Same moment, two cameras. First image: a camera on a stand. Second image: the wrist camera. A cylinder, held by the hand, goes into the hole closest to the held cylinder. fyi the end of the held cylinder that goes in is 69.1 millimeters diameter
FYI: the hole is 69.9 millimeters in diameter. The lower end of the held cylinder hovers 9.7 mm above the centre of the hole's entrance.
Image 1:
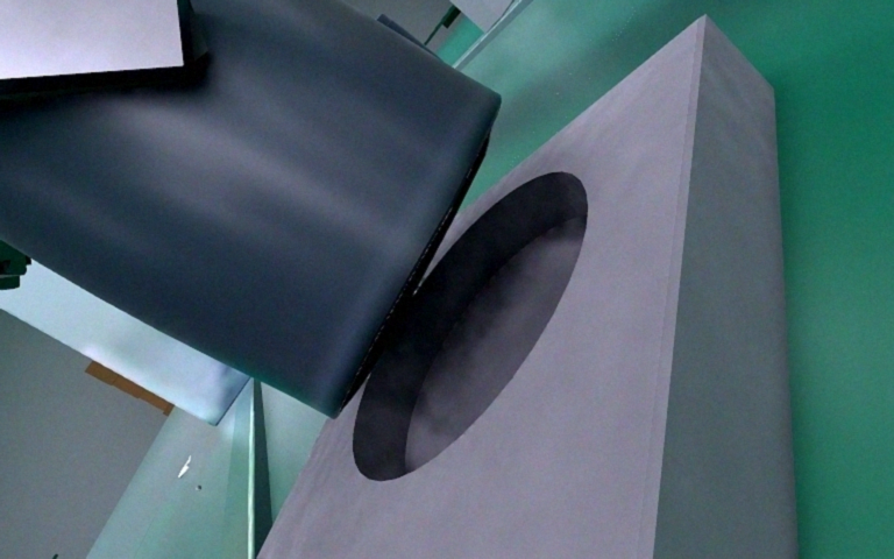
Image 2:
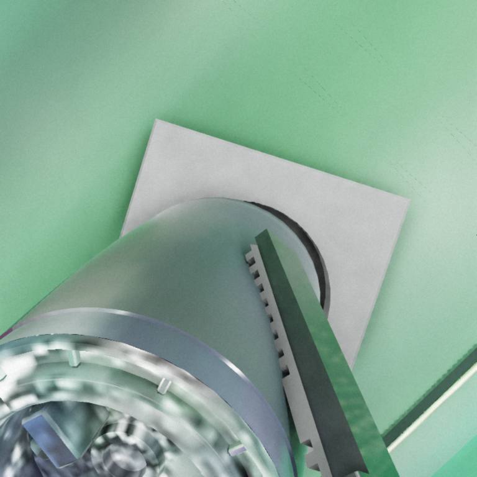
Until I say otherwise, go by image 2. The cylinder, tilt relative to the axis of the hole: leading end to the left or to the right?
Right

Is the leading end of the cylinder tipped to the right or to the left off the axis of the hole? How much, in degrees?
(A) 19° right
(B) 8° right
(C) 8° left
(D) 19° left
B
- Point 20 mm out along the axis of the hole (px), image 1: (374, 255)

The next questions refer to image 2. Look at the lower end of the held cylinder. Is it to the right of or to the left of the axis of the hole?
Left

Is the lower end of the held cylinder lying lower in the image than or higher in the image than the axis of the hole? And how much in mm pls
Higher, 2.7 mm
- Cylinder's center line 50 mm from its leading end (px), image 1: (207, 142)
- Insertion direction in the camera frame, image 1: [0.78, 0.56, 0.29]
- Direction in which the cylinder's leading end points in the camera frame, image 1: [0.88, 0.48, 0.03]
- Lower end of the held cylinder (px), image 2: (220, 292)
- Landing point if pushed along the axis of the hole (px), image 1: (466, 291)
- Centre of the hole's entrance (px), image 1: (455, 312)
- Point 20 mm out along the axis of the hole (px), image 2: (230, 306)
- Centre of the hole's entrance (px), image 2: (234, 295)

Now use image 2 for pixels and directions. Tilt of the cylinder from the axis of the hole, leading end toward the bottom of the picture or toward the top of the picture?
Up

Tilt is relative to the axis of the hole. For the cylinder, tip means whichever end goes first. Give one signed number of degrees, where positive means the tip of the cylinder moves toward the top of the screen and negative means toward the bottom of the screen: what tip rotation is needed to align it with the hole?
-14
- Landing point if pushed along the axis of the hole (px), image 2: (222, 288)
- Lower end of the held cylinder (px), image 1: (429, 264)

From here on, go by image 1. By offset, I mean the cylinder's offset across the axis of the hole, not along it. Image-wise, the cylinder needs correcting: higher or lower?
Lower

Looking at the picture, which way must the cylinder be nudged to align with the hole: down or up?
Down
